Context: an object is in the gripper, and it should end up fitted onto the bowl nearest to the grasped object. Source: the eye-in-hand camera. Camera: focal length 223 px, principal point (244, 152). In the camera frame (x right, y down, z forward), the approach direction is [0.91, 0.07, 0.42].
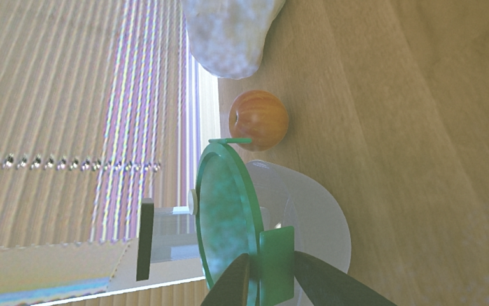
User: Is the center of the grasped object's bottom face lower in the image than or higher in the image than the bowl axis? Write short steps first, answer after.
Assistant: Leading end at (241, 222), bowl at (252, 238)
Gap along the axis ≈ 9.2 mm
Pushed straight on, it lands at (250, 221)
Its miss has a component of 16.5 px toward the top of the picture
Scale that way ≈ 1.19 px/mm
Offset = 16.5 / 1.19 = 13.9 mm
Answer: Higher
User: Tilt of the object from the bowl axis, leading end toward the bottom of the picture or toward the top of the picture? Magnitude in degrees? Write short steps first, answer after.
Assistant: Leading end at (241, 222)
30 mm back along its center line: (208, 228)
If it were straight, that would be at (208, 224)
The difference has a component of 3.7 px toward the bottom of the picture
At about 1.27 px/mm, that's 3.7 / 1.27 = 2.9 mm
Its tail end leans asin(2.9 / 30) = 6° that way, so its leading end points toward the top of the picture
Answer: 6° up
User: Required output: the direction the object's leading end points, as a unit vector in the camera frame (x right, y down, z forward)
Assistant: [0.90, -0.03, 0.44]
